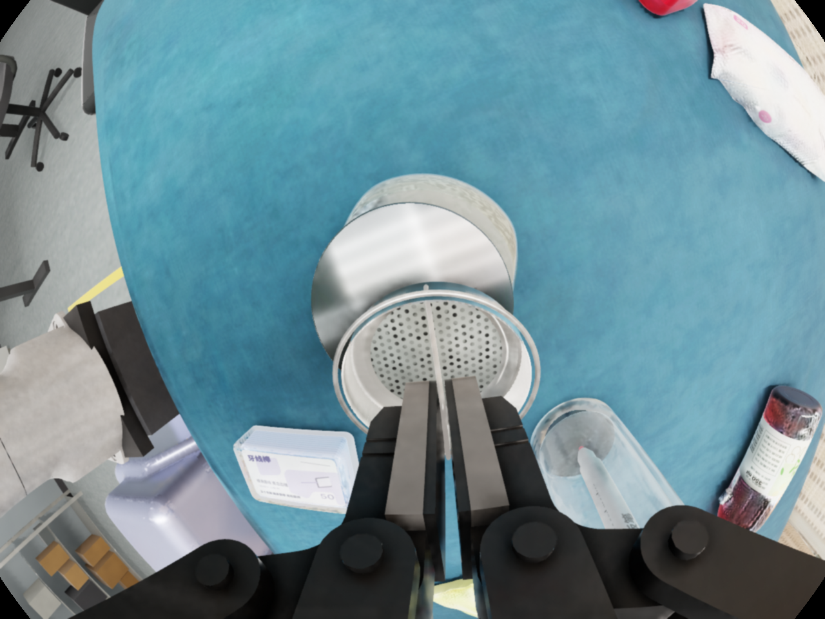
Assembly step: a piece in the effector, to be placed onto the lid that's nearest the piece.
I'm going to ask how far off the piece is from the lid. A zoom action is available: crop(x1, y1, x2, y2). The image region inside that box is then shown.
crop(210, 100, 650, 540)
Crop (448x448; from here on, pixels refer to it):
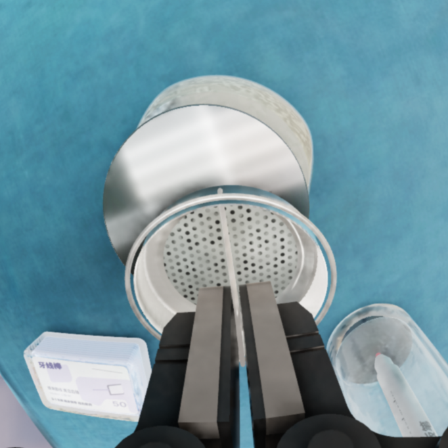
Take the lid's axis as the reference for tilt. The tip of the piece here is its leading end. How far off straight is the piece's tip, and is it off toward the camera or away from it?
12°, toward the camera
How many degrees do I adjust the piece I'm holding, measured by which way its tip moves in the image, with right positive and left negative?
5°
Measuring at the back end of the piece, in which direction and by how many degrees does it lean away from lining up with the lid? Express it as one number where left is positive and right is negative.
-5°
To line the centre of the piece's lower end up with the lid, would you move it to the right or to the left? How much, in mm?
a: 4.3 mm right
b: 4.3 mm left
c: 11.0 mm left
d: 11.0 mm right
c
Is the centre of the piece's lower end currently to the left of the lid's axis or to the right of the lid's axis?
Right
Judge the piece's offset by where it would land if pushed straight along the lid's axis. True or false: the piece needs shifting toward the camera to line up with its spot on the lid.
True
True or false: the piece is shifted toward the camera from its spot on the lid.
False
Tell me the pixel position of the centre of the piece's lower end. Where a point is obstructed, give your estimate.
(230, 262)
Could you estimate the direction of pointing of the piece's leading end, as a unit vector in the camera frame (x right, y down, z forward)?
[0.05, -0.44, 0.90]
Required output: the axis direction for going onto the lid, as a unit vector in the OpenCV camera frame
[0.10, -0.23, 0.97]
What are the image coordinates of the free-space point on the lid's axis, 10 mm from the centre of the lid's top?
(198, 220)
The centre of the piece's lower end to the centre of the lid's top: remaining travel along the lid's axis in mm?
Hard to tell when looking along the axis: probably 4 to 16 mm. A side view would settle it.
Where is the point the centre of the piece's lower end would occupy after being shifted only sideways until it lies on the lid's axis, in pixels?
(197, 223)
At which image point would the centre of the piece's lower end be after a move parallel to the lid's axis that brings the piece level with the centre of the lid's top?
(231, 247)
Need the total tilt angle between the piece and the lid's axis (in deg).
13
